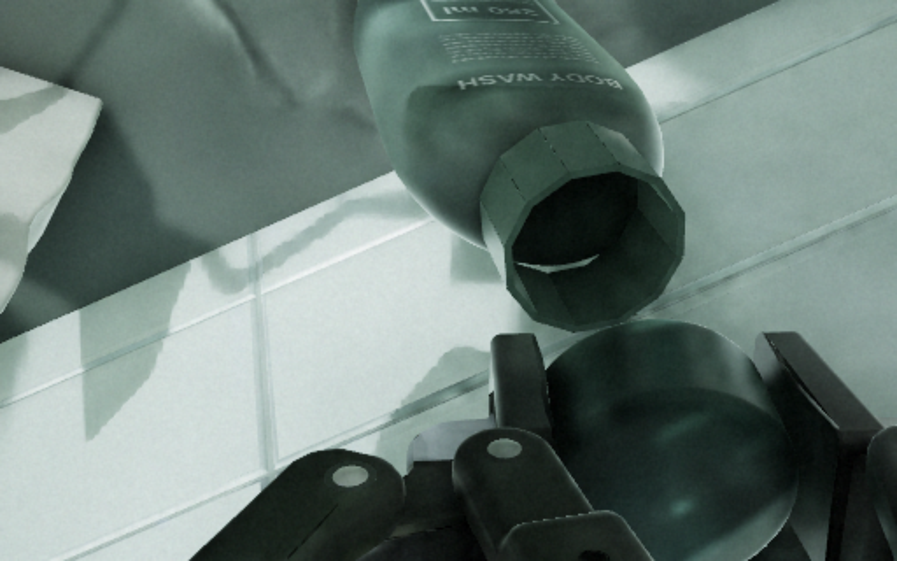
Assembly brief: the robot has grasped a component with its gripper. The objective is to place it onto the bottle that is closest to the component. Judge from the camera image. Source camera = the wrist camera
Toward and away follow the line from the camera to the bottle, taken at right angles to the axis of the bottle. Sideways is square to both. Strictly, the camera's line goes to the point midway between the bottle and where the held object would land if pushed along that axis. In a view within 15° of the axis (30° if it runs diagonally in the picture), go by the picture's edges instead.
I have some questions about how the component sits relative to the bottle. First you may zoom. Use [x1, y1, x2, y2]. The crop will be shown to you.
[337, 1, 897, 561]
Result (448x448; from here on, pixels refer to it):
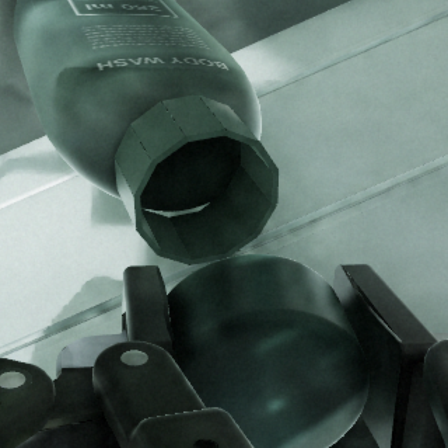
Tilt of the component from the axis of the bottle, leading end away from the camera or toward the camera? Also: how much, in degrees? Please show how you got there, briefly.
If it were straight, the component would be seen about 44° from end-on
It's seen about 36° from end-on
Its back end leans 44 - 36 = 8° toward the camera, so its leading end points away from the camera
Answer: away, 8°
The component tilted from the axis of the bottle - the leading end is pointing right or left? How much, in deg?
right, 8°
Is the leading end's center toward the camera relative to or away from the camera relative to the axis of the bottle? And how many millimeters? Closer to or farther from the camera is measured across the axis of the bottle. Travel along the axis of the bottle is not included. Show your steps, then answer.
Leading end at (246, 325), bottle at (207, 200)
Gap along the axis ≈ 21.7 mm
Pushed straight on, it lands at (212, 267)
Its miss has a component of 60.0 px away from the camera
Scale that way ≈ 3.63 px/mm
Offset = 60.0 / 3.63 = 16.5 mm
Answer: away, 16.5 mm
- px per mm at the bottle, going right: 4.7
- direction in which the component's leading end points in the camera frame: [-0.01, -0.46, 0.89]
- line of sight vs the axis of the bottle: 35°
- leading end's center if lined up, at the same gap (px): (243, 253)
